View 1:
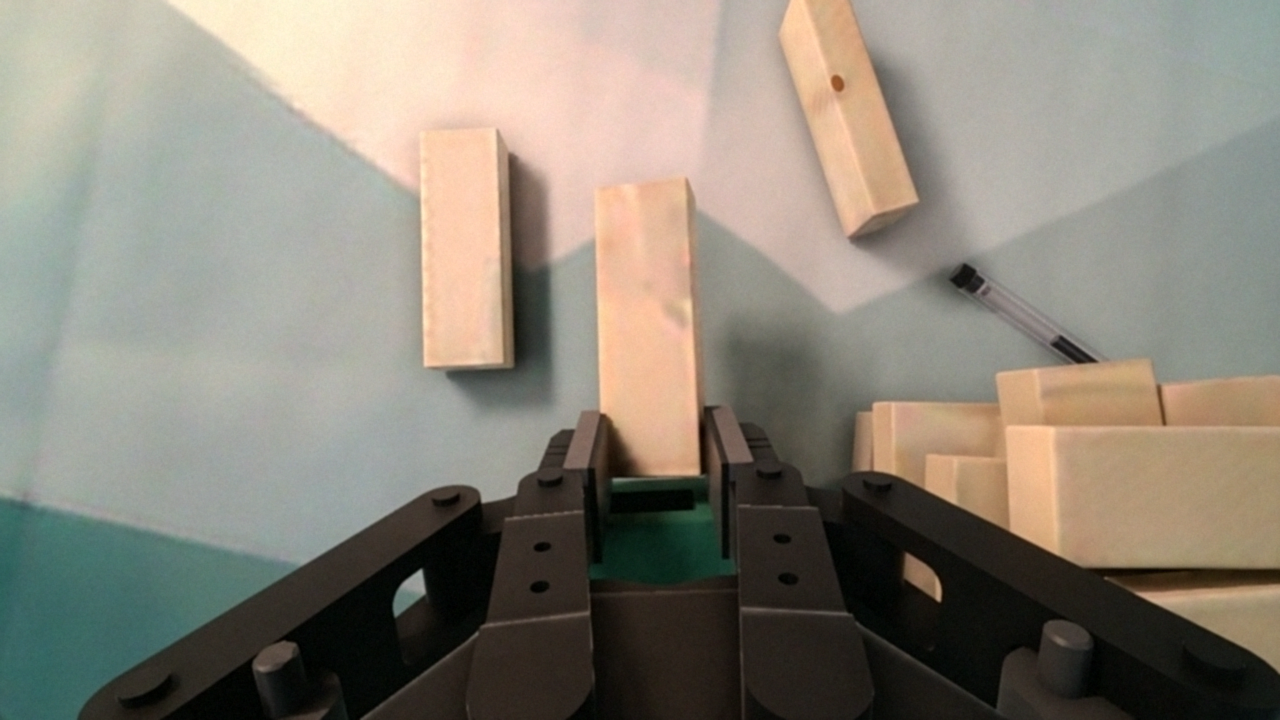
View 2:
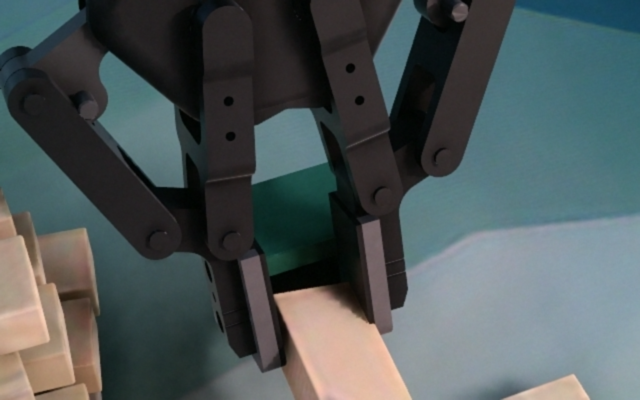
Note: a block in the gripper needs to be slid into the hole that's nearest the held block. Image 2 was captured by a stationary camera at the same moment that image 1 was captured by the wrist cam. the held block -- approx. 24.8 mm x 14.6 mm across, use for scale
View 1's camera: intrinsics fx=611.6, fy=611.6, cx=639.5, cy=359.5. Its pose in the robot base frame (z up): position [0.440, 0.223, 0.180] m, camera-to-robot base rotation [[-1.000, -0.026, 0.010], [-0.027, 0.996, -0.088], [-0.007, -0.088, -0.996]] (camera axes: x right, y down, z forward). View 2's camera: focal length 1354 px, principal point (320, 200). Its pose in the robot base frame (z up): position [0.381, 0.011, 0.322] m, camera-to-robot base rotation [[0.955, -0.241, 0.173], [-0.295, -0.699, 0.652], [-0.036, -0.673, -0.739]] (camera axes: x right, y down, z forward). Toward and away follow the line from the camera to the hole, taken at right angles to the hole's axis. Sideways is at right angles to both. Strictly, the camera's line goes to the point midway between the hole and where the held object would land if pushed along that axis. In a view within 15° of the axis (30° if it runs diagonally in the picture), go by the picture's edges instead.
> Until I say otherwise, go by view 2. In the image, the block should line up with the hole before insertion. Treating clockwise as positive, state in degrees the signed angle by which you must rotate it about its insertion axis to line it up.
-13°
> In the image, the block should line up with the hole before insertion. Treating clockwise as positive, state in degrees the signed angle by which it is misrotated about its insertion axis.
+13°
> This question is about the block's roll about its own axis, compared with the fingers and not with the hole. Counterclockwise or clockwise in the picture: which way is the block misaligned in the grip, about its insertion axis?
clockwise
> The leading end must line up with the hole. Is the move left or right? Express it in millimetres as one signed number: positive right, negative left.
4
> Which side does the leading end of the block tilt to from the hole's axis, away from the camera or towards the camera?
Towards
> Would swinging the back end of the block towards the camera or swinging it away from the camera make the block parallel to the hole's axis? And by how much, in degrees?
14 deg towards
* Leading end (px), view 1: (656, 475)
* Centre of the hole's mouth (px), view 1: (643, 501)
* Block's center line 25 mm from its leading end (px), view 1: (653, 377)
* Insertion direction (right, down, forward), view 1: [0.04, 0.99, 0.12]
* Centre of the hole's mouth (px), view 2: (312, 284)
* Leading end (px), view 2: (308, 303)
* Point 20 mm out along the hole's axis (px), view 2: (337, 327)
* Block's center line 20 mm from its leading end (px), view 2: (334, 359)
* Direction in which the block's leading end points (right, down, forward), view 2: [-0.36, -0.71, 0.61]
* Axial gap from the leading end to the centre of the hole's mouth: 6 mm
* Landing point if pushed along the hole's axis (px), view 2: (300, 290)
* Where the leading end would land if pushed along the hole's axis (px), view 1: (657, 499)
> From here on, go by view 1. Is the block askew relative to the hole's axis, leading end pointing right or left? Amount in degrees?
0 deg
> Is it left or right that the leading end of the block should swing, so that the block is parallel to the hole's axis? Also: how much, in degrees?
0 deg
